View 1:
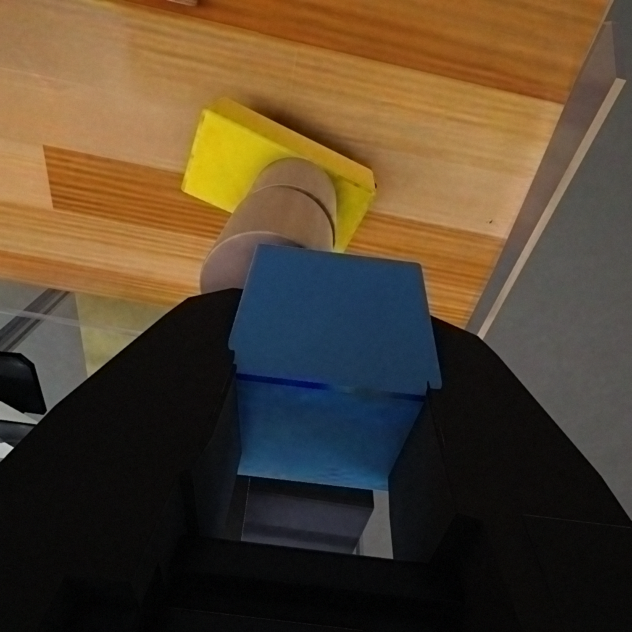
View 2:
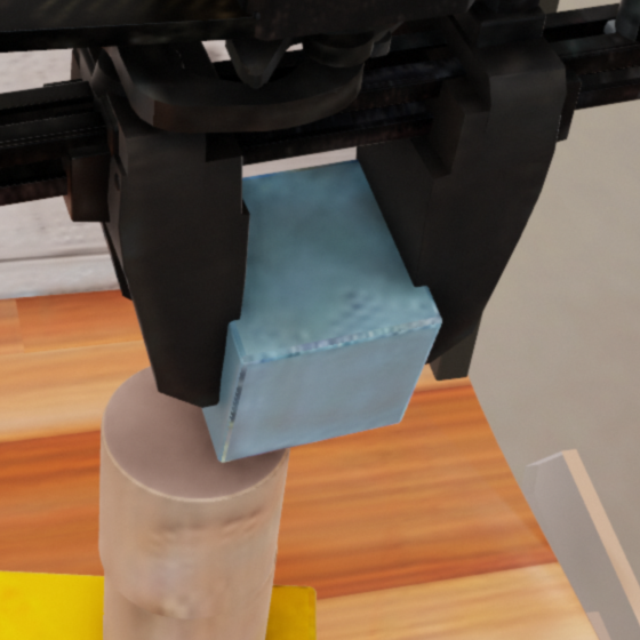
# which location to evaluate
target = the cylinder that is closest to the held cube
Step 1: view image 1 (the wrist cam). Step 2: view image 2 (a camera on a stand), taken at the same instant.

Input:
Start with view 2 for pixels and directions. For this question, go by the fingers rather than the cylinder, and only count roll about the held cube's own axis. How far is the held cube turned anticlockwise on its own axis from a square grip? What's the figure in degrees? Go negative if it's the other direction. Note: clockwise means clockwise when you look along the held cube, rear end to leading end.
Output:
-1
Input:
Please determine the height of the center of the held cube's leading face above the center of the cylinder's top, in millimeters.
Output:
8
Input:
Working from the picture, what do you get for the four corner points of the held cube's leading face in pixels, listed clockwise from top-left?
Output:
(165, 297), (339, 266), (403, 426), (218, 465)
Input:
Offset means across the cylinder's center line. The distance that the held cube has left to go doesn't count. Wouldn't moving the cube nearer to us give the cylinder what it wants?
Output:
Yes
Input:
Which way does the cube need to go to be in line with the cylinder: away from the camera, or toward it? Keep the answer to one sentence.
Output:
It needs to go toward the camera.
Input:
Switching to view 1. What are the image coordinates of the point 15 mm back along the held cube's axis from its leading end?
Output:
(324, 371)
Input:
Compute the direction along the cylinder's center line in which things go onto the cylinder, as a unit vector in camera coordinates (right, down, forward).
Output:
[0.04, -0.56, 0.83]
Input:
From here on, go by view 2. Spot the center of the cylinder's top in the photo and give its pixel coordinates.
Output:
(197, 424)
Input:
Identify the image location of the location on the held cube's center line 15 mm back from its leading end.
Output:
(295, 306)
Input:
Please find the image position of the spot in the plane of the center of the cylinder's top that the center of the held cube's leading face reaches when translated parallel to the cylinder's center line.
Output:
(277, 396)
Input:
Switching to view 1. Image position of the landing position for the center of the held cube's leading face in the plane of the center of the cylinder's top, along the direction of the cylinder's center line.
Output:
(329, 291)
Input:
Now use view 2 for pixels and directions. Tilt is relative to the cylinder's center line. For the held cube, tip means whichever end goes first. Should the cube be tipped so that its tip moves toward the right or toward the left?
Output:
Its tip should move toward the right.
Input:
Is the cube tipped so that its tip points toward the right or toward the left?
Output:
Its tip points toward the left.
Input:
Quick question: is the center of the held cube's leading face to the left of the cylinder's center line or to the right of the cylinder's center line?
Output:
Right
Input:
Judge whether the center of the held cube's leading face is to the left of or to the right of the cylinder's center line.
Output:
Right
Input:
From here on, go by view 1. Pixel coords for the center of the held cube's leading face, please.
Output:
(329, 311)
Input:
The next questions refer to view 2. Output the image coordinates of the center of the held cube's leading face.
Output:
(282, 361)
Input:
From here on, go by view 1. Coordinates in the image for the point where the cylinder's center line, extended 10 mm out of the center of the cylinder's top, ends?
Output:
(258, 320)
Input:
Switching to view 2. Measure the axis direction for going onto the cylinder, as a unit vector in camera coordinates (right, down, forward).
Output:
[-0.10, 0.73, 0.67]
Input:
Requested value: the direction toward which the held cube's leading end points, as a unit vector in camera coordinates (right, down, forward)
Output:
[-0.15, 0.59, 0.80]
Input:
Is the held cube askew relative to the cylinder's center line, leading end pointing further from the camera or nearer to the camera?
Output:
Further
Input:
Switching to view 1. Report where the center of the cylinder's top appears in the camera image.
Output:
(265, 294)
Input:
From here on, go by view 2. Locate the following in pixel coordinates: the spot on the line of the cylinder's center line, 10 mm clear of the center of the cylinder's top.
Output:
(200, 380)
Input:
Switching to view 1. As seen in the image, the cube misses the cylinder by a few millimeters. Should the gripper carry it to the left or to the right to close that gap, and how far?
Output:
To the left, 14 mm
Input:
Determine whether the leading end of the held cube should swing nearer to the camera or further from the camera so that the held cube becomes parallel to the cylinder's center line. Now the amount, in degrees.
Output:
11 degrees further
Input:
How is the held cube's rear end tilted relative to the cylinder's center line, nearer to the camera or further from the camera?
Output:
Further
